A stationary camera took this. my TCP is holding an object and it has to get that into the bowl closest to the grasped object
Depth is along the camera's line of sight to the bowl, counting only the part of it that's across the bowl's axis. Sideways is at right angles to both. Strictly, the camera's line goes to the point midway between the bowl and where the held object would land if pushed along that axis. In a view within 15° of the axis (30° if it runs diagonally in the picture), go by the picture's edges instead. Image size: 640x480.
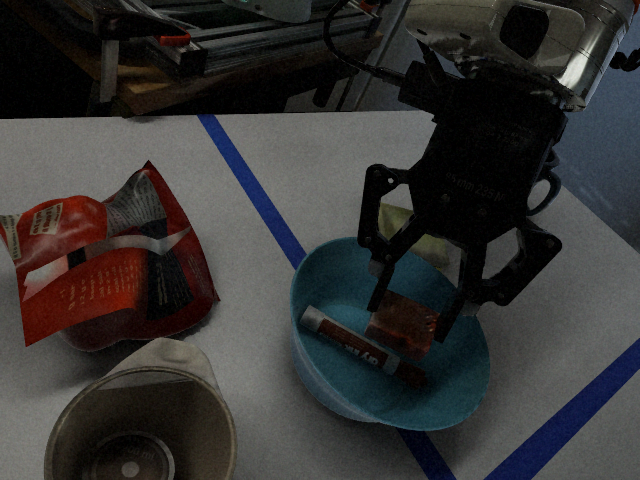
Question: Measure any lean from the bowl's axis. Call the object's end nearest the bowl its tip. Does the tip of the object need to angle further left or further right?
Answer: Further left
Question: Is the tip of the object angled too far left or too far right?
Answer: Too far right
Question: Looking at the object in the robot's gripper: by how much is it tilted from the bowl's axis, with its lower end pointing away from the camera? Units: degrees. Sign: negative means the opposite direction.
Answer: -1.1
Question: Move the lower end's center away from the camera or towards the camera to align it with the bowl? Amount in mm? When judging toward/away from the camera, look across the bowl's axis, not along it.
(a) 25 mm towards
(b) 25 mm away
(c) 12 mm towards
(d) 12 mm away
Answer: d
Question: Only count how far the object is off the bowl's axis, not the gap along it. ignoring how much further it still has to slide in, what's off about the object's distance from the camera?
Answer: it's too close
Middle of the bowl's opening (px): (393, 318)
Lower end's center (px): (399, 330)
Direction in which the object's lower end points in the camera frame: [-0.29, 0.73, 0.62]
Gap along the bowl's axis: 6 mm
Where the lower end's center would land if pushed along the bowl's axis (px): (395, 334)
